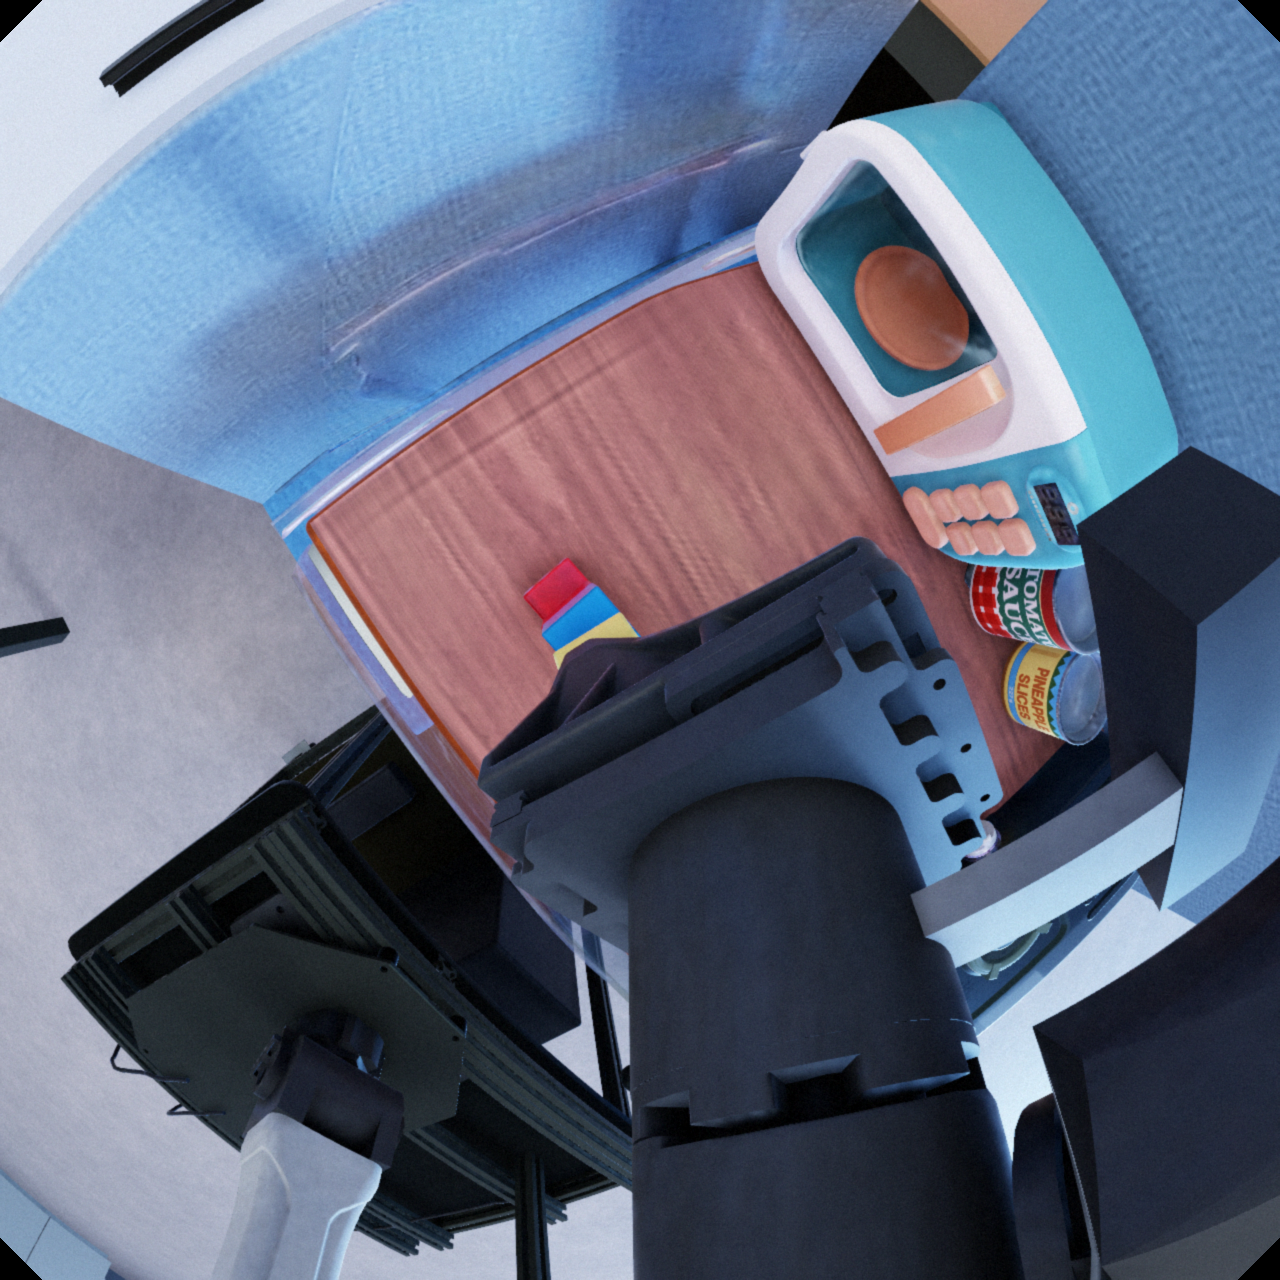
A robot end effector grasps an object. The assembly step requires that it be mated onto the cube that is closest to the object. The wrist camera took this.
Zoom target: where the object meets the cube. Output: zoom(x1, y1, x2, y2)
zoom(450, 520, 660, 730)
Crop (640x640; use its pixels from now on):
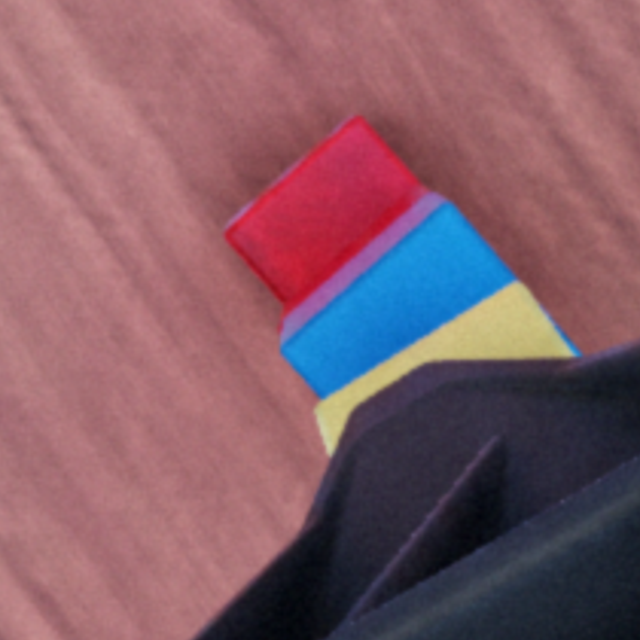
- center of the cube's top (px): (437, 360)
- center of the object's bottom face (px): (477, 436)
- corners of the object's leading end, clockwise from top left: (310, 405), (517, 273), (635, 465), (441, 588)
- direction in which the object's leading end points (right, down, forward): [-0.27, -0.38, 0.89]
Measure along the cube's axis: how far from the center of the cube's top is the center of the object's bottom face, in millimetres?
Unclear when looking along the axis: roughly 0 to 20 mm. A look from the side would settle it.
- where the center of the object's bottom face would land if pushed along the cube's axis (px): (469, 421)
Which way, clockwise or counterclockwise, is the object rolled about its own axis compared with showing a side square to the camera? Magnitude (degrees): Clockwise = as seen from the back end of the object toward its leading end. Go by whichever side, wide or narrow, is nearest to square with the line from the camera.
counterclockwise, 5 degrees
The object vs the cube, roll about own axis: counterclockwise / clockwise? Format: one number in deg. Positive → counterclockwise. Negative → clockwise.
-8
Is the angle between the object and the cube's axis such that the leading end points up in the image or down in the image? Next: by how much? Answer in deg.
up, 14 degrees
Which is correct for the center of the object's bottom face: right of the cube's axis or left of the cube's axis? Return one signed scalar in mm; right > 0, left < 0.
4.0
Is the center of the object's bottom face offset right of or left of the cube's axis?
right
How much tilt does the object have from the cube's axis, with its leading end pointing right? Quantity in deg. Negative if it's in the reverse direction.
-7
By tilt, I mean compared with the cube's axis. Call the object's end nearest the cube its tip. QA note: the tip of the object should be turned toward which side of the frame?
Right
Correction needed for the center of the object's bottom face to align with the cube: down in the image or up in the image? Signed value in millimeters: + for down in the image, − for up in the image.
-7.8
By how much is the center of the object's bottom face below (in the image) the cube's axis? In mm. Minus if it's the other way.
7.8
